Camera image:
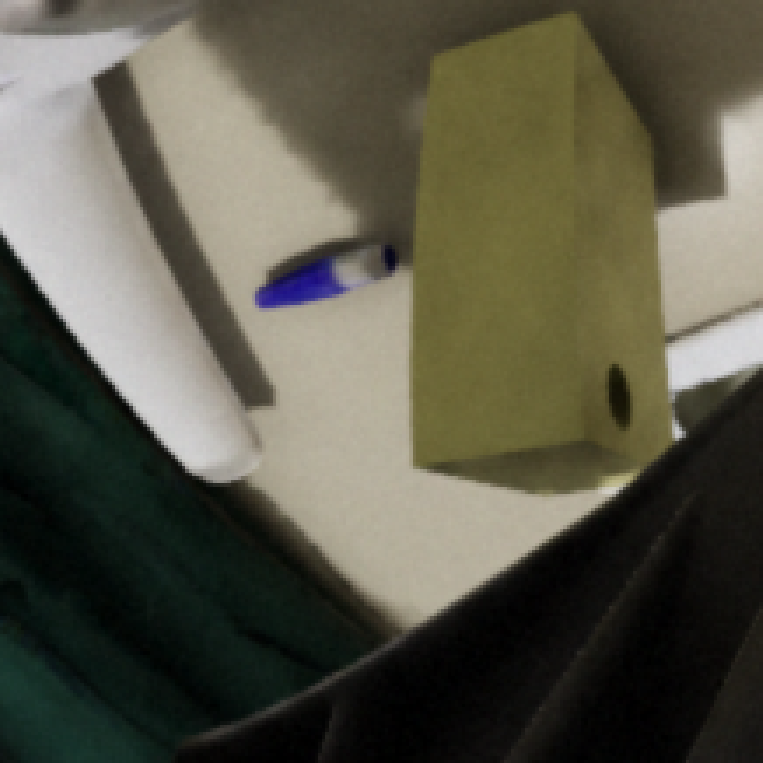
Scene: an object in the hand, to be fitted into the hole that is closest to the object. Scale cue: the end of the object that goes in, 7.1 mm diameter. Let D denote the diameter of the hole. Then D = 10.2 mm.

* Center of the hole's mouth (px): (620, 396)
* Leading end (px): (687, 412)
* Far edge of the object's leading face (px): (700, 409)
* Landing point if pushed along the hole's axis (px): (626, 422)
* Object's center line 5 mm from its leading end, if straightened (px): (719, 407)
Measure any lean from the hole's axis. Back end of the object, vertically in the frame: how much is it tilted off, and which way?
7°, up
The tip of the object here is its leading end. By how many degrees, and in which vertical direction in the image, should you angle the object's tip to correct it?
7° up
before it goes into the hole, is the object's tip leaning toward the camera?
no
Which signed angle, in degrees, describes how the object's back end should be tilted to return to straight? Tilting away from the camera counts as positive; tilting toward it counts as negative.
+20°
